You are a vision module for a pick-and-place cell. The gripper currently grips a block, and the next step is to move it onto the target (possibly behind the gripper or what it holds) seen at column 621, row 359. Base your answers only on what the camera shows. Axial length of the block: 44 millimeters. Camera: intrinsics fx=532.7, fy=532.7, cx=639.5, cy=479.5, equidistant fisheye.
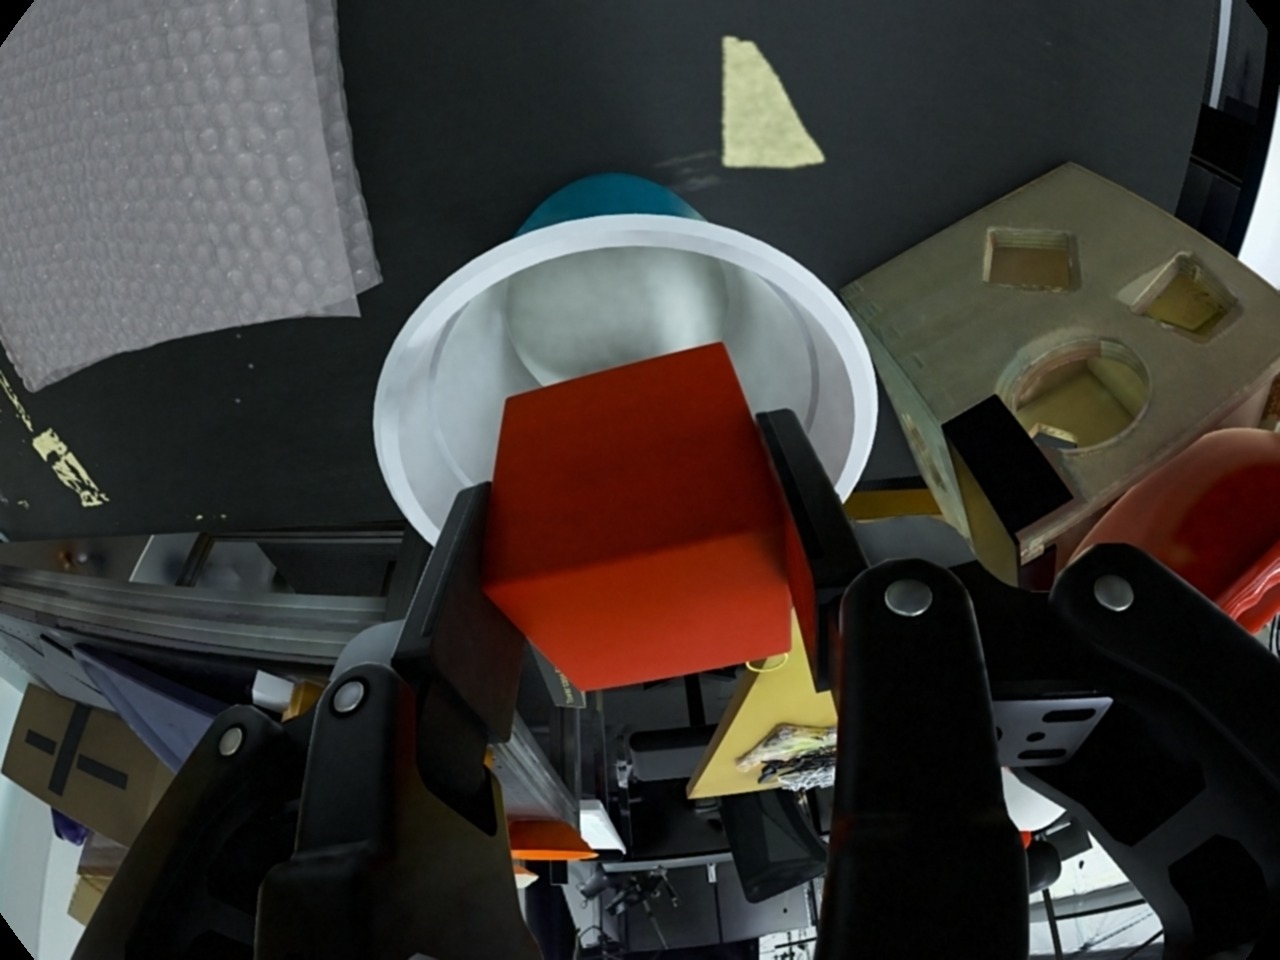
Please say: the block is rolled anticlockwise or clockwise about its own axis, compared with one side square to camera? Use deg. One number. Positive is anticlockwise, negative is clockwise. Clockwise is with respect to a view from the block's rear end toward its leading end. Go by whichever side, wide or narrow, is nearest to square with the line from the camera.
9.2
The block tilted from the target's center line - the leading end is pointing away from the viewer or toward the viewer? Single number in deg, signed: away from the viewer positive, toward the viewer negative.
-1.5
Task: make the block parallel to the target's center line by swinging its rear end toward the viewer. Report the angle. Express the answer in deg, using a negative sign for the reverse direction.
1.5
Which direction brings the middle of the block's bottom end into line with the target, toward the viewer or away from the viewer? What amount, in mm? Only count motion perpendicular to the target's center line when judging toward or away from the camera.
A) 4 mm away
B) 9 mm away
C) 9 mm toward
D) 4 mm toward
D
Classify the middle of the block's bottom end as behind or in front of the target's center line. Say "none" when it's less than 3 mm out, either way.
Behind
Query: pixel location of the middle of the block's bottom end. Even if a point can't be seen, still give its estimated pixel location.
(638, 446)
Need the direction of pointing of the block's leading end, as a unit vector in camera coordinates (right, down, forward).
[-0.08, -0.72, 0.69]
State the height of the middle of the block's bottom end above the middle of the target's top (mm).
29 mm
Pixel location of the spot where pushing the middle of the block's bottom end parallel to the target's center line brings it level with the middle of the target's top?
(630, 372)
